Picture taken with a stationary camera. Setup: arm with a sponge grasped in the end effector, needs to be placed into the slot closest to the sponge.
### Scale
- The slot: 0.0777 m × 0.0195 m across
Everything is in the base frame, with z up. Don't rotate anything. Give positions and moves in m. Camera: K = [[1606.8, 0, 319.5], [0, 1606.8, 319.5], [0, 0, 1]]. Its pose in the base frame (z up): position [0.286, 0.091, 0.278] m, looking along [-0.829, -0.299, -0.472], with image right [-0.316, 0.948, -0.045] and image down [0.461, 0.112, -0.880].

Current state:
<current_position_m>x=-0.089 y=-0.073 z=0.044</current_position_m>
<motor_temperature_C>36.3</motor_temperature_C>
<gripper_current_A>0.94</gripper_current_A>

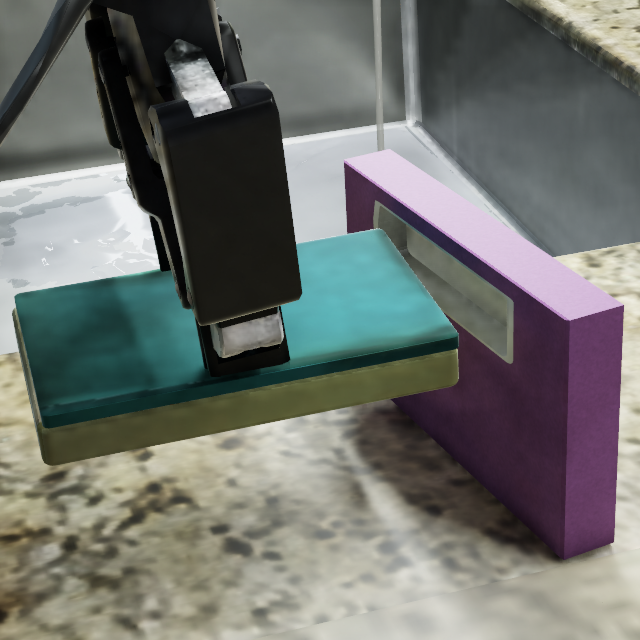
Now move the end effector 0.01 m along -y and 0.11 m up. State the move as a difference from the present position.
x=0.000 y=-0.010 z=0.110
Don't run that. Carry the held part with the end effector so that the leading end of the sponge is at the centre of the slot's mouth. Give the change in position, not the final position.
x=-0.011 y=0.003 z=0.003
